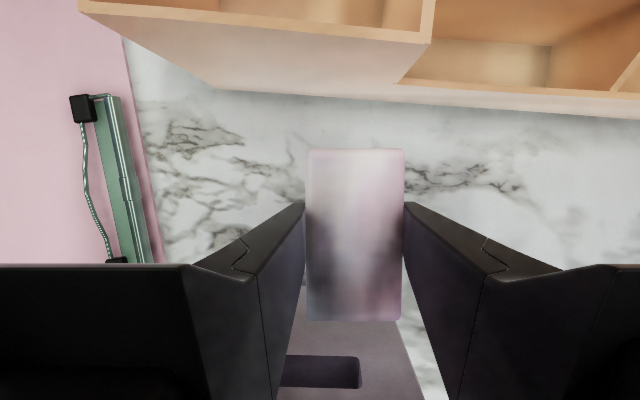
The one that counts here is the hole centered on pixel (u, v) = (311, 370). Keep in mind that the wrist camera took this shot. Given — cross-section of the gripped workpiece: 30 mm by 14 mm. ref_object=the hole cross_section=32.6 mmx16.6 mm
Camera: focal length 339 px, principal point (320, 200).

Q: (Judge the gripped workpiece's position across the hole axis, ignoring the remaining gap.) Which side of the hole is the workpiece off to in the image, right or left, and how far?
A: Right, 13 mm

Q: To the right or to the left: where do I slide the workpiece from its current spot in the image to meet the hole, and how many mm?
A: To the left, 13 mm

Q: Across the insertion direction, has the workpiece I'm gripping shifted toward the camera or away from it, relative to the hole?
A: It has shifted away from the camera.

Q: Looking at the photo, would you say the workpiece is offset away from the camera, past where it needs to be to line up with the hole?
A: Yes

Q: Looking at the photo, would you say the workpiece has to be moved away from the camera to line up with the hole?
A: No

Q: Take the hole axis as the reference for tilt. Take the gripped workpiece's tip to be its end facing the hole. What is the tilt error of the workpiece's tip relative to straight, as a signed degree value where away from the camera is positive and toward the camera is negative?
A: -2.0°

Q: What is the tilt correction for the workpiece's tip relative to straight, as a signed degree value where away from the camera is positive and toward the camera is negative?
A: +2.0°

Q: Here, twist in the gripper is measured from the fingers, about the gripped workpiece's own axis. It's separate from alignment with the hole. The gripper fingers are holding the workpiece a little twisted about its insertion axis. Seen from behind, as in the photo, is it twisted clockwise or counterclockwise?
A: Counterclockwise

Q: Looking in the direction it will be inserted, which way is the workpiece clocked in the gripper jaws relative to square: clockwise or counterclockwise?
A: Counterclockwise

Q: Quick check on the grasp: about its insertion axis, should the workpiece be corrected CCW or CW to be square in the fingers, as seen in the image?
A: CW

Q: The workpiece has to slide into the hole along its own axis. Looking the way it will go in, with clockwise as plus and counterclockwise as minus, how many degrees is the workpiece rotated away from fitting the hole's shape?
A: -2.4°
